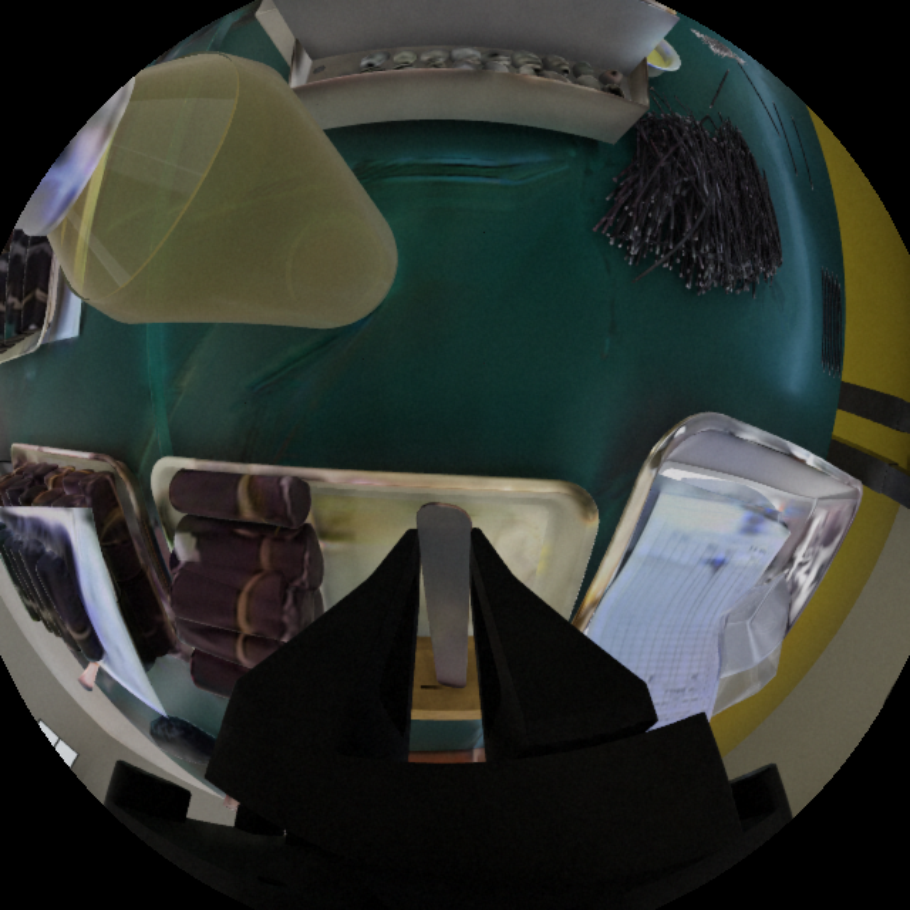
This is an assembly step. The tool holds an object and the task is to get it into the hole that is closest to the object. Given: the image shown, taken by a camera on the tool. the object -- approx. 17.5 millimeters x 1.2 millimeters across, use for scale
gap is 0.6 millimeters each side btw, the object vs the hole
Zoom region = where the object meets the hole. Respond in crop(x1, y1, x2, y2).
crop(370, 600, 520, 750)
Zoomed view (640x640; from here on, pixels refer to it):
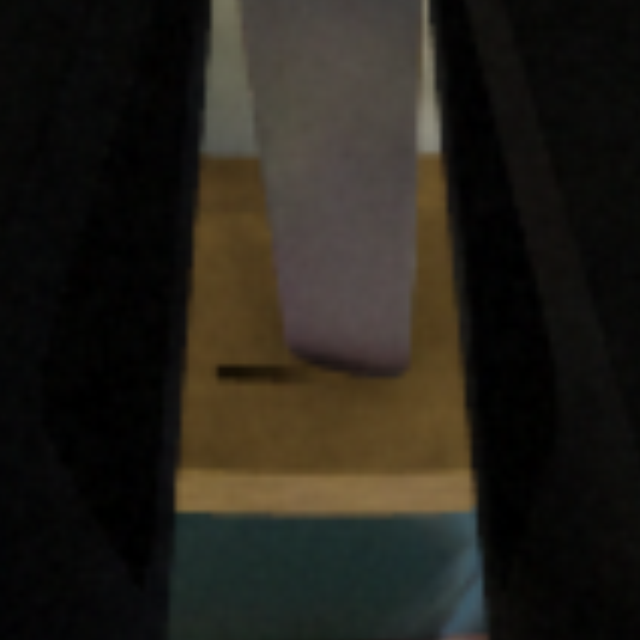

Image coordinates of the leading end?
(348, 371)

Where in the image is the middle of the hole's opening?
(280, 374)

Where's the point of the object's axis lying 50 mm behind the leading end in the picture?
(341, 230)

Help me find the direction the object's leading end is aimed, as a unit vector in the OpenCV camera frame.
[0.01, 0.86, 0.52]

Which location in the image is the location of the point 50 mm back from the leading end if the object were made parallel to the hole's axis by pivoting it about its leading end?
(344, 254)

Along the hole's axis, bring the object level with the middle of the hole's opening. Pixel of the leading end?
(348, 373)

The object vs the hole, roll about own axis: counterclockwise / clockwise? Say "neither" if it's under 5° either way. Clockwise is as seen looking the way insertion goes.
Clockwise

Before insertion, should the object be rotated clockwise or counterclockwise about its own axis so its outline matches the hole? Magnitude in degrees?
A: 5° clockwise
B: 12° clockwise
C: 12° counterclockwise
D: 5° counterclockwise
C

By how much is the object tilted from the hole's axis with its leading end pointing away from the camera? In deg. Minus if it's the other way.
-4

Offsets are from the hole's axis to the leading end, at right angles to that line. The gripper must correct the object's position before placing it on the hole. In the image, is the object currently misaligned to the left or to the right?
To the right

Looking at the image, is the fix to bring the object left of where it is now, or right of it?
The fix is to bring it left.

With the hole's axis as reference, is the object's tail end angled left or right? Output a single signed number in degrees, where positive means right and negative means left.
0
